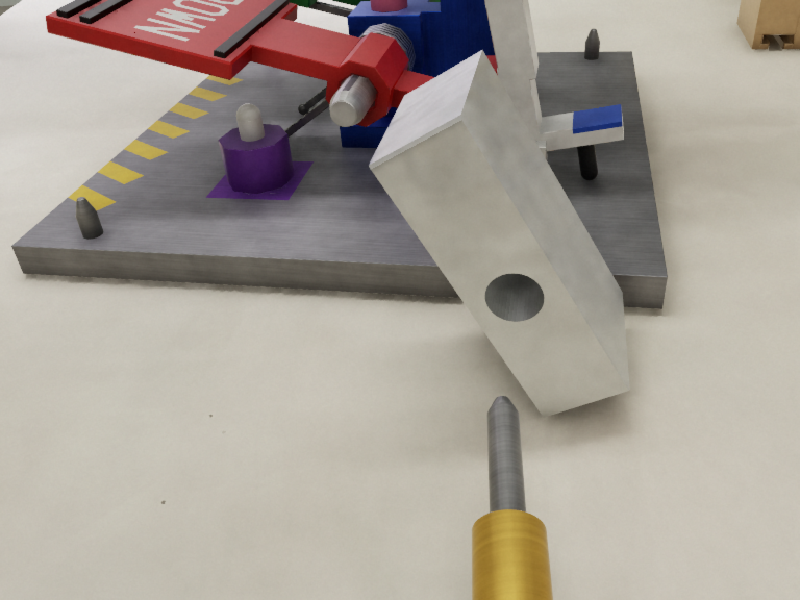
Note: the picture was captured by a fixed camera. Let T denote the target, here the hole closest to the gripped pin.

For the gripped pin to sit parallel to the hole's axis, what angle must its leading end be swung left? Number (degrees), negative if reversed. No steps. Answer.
-7
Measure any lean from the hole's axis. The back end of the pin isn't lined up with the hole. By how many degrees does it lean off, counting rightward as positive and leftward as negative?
+7°
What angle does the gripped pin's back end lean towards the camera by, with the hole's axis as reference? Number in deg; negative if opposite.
-2
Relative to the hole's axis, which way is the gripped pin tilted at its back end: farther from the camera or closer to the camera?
farther
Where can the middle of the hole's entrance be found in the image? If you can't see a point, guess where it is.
(514, 298)
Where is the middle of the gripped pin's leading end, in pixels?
(502, 400)
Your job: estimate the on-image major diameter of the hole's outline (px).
59 px
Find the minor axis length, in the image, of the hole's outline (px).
48 px
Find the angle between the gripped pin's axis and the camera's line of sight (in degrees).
46°
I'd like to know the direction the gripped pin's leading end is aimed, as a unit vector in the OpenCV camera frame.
[0.07, -0.62, 0.79]
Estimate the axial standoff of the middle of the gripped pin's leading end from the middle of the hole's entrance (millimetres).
34.1 mm
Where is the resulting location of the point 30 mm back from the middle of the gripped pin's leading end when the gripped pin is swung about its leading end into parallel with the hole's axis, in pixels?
(486, 528)
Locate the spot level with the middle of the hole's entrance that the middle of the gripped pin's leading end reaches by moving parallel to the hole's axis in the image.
(514, 297)
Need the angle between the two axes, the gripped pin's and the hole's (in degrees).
7°
